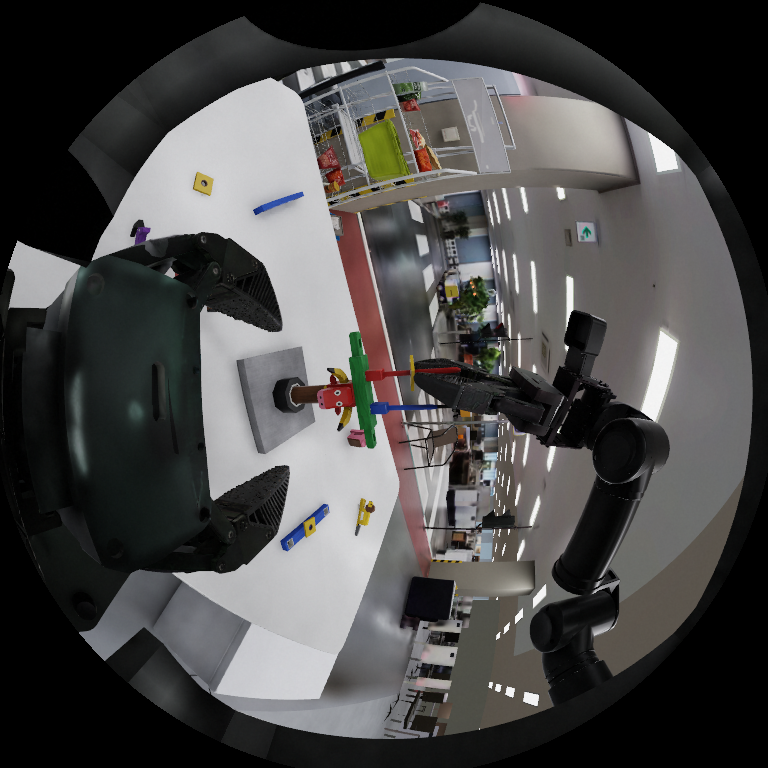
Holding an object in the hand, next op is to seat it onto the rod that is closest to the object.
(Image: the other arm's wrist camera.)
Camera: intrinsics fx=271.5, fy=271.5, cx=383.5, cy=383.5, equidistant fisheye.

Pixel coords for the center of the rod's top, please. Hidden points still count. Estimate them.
(383, 374)
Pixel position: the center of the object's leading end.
(410, 373)
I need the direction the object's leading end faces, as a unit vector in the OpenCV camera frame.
[-1.00, 0.03, 0.04]
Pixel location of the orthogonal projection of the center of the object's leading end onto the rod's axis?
(410, 372)
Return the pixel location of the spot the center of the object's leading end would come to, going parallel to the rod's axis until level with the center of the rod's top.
(382, 374)
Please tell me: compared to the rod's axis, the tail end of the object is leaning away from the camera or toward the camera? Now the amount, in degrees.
17.5° away
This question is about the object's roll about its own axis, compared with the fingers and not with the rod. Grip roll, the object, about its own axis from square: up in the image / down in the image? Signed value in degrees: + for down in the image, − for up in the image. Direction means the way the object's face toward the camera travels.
19.0
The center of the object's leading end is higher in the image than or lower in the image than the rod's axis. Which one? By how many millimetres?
0.4 mm lower
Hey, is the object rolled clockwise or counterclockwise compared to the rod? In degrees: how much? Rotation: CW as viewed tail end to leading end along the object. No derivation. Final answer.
26.7° counterclockwise
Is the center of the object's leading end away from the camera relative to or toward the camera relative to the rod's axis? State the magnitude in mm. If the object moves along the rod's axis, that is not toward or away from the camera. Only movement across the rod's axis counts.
Unclear from this view: somewhere between 12.0 mm toward and 2.0 mm away. I'd look again from closer, or from another side.
